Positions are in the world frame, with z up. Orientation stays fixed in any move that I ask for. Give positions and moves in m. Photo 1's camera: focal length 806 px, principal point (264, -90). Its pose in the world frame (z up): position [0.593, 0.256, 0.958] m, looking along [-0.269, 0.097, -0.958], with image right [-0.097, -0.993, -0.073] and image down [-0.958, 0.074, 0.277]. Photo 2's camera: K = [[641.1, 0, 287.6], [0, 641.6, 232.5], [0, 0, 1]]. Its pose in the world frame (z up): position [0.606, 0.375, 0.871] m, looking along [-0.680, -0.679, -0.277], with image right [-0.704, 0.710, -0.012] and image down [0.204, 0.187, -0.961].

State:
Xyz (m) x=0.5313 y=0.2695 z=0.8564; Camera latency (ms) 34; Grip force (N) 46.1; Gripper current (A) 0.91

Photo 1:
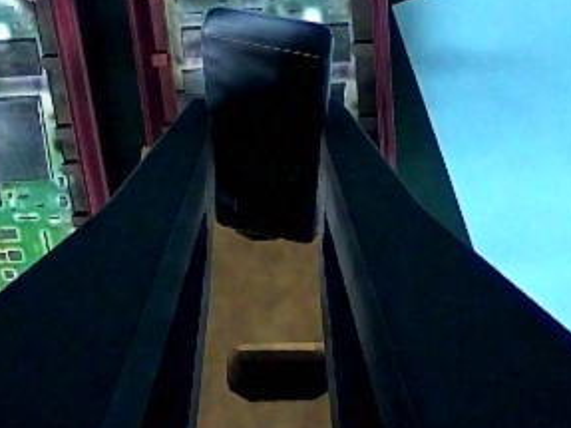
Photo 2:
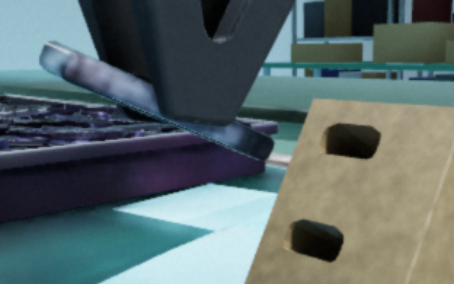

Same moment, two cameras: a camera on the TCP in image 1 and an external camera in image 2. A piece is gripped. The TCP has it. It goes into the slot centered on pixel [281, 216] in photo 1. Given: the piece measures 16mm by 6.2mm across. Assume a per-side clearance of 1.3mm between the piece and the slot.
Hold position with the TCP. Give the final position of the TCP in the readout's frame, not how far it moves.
x=0.5313 y=0.2695 z=0.8564
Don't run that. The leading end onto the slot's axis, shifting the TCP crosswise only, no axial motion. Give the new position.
x=0.5378 y=0.2703 z=0.8452
